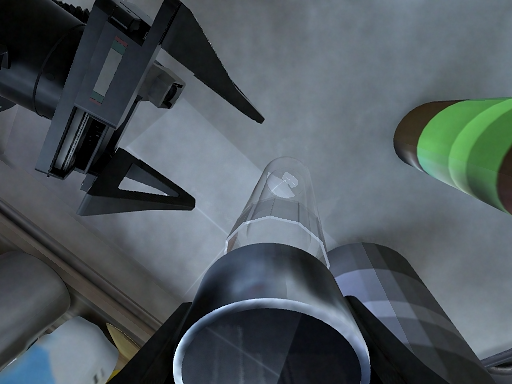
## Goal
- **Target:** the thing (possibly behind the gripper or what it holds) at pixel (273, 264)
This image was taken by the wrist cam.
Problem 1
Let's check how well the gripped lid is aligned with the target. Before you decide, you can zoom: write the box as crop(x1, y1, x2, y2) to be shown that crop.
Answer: crop(100, 110, 370, 380)
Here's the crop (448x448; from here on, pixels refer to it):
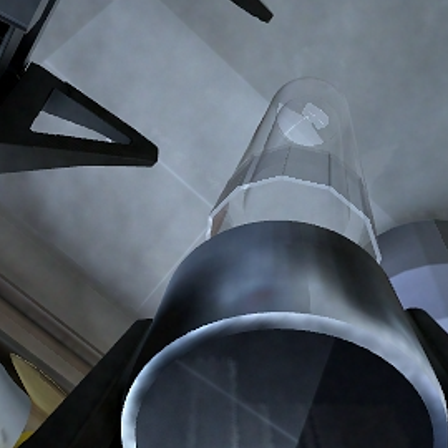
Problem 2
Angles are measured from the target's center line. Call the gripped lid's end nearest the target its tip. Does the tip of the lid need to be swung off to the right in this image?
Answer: Yes.
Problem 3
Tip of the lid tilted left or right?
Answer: Left
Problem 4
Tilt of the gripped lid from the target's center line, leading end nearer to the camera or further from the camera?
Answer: Further
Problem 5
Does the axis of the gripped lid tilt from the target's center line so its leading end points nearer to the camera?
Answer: No
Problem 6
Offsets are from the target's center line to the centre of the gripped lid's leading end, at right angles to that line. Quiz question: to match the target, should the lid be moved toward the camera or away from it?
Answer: Toward it
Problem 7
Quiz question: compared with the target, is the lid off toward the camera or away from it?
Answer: Away from it
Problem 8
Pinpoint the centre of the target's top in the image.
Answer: [288, 255]
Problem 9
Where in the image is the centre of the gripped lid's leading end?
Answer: [279, 326]
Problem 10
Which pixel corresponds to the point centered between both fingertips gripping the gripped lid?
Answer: [278, 328]
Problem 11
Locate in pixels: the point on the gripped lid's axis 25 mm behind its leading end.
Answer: [281, 418]
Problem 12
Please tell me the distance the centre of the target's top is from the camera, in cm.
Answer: 12.9 cm
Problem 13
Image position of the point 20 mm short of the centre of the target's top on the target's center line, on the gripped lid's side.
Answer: [281, 301]
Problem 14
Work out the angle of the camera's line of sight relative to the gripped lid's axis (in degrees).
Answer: 44°
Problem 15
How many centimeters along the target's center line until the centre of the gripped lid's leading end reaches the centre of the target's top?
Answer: 2.49 cm
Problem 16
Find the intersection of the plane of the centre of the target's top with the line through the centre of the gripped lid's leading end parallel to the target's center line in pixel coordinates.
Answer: [288, 265]
